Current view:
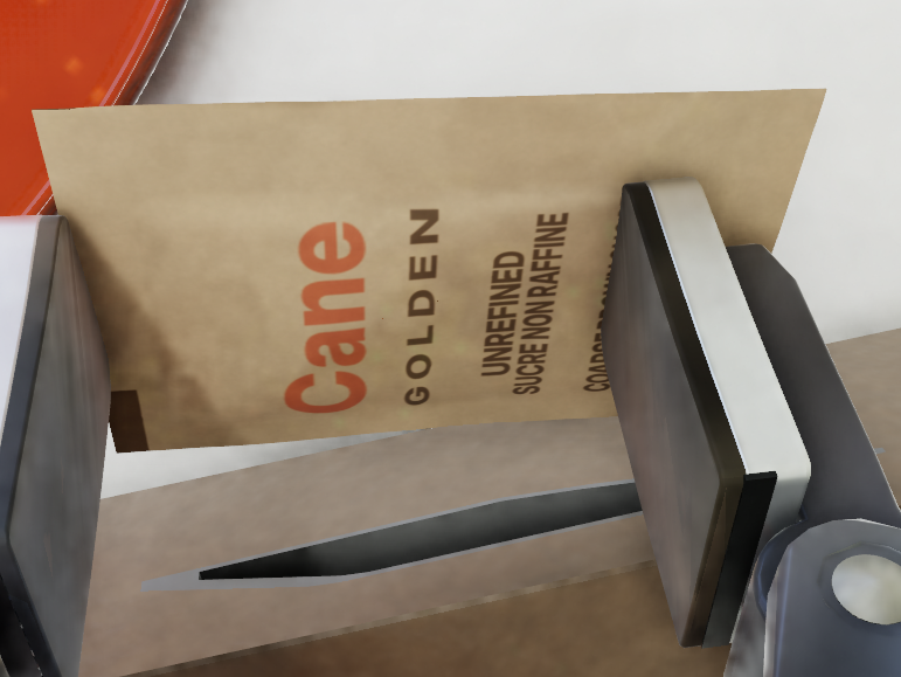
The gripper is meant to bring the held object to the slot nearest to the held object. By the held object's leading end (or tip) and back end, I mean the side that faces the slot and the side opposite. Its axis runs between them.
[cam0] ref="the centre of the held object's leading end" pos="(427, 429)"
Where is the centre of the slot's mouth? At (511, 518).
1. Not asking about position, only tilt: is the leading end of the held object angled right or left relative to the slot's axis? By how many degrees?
left, 10°
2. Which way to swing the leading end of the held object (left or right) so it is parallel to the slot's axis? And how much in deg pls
right, 10°
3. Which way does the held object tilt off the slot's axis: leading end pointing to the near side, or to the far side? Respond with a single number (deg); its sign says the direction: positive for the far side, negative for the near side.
+22
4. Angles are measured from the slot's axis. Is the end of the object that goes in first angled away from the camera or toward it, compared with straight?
away
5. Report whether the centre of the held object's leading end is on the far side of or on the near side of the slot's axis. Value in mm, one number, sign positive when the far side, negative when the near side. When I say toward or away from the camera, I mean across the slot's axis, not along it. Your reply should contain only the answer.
+1
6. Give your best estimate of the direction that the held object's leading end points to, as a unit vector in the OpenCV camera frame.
[-0.05, 0.66, 0.75]
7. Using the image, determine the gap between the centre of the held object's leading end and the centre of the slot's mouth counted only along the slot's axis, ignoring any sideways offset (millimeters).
12 mm
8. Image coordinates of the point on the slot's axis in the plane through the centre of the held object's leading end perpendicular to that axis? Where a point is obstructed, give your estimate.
(493, 422)
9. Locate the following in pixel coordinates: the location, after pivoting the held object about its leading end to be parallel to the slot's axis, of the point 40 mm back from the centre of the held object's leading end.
(347, 54)
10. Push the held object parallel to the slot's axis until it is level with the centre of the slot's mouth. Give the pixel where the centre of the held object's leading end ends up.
(447, 525)
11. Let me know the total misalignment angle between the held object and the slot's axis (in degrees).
24°
